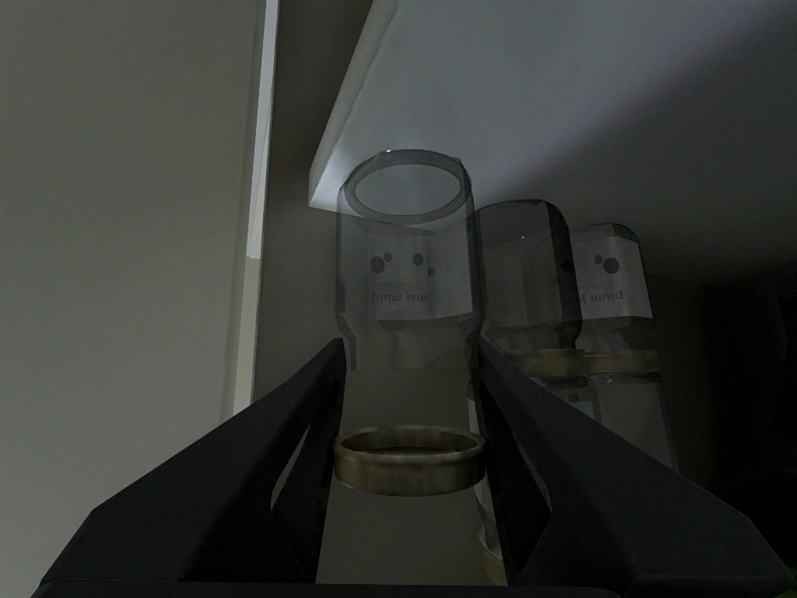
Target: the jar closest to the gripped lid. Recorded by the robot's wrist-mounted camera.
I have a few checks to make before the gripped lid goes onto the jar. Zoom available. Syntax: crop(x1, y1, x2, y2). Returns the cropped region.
crop(270, 310, 510, 550)
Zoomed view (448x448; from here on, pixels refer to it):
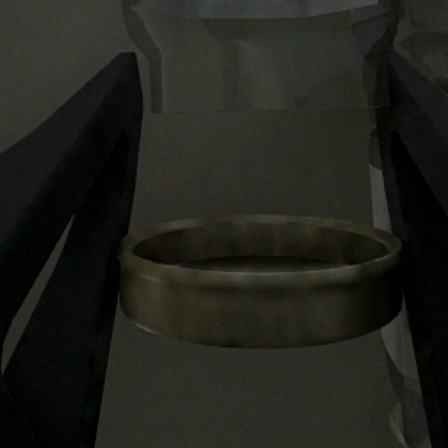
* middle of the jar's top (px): [269, 110]
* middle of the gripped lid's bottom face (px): [259, 237]
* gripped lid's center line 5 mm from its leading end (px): [259, 268]
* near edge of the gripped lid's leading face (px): [258, 274]
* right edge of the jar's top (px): [388, 107]
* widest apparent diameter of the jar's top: 238 px
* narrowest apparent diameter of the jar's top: 2 px
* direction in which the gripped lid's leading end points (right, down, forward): [0.00, -0.98, 0.21]
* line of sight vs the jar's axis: 90°
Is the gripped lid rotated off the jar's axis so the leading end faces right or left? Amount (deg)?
1° right
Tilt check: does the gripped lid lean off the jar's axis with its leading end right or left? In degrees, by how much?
1° right
